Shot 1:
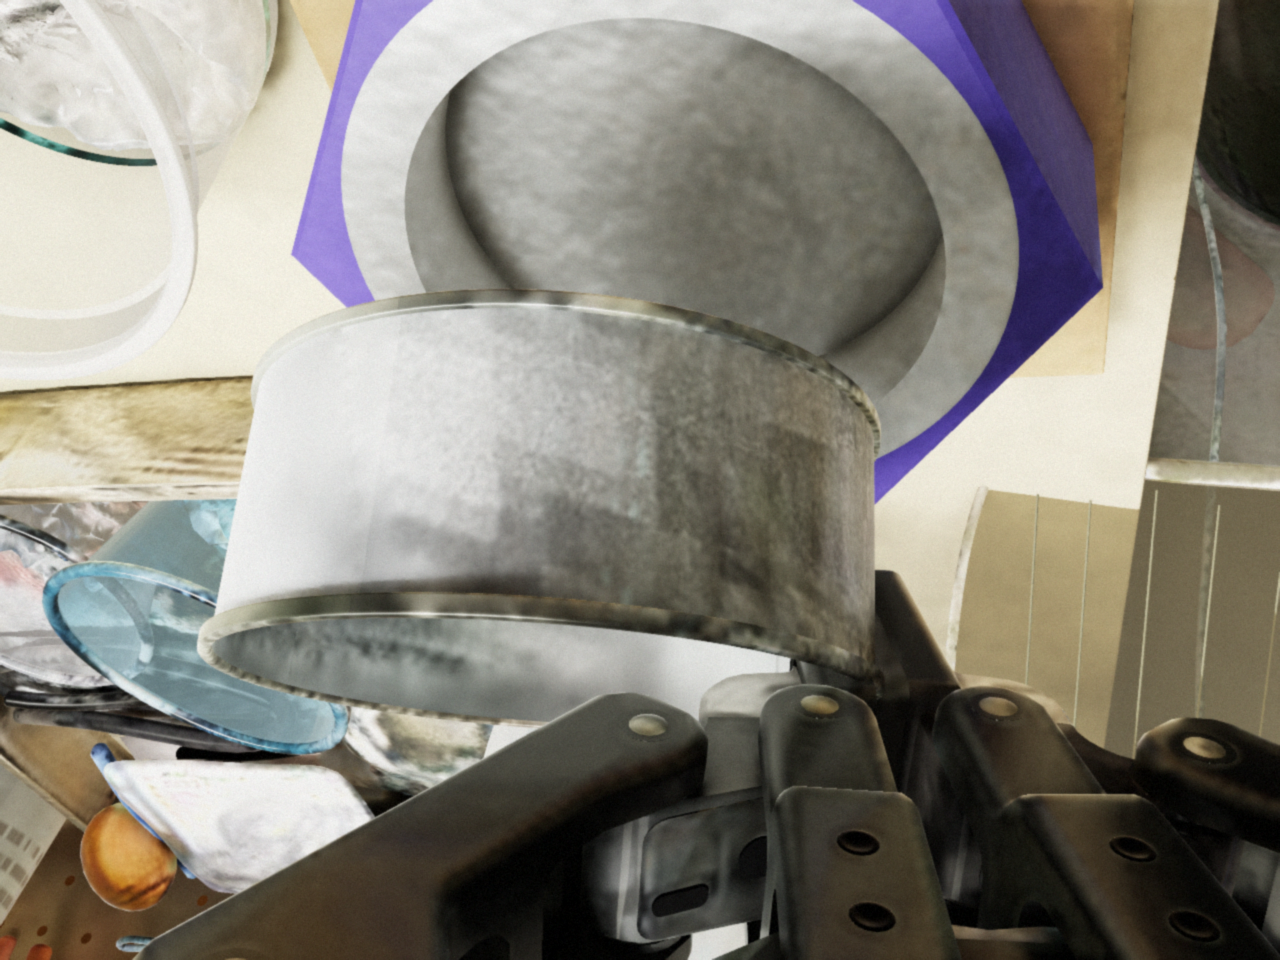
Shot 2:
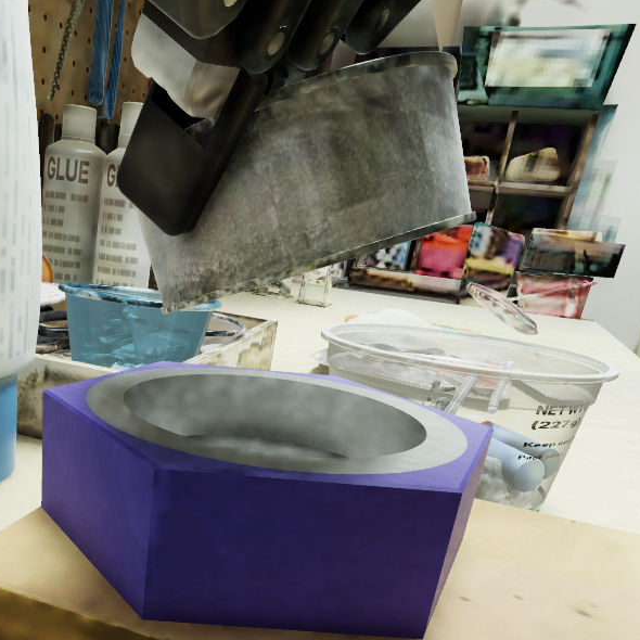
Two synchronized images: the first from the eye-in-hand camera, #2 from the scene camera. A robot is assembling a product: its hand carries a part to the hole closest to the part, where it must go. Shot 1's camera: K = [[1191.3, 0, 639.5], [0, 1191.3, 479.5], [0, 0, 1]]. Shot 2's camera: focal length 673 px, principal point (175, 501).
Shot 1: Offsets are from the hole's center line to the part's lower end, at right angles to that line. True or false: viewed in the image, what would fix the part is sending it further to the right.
True
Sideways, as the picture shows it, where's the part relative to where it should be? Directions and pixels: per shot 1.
Too far left
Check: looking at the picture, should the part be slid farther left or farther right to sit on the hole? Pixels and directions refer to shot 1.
Farther right
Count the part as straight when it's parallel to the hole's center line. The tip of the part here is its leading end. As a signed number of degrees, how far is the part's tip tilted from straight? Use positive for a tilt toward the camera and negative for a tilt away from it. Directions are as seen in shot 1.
+19°
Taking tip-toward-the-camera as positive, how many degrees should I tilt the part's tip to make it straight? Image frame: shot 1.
-19 degrees
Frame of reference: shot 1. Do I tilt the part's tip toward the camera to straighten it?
No.
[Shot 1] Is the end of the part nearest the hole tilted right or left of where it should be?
left
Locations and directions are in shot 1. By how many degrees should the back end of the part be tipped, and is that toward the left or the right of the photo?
11°, toward the left.
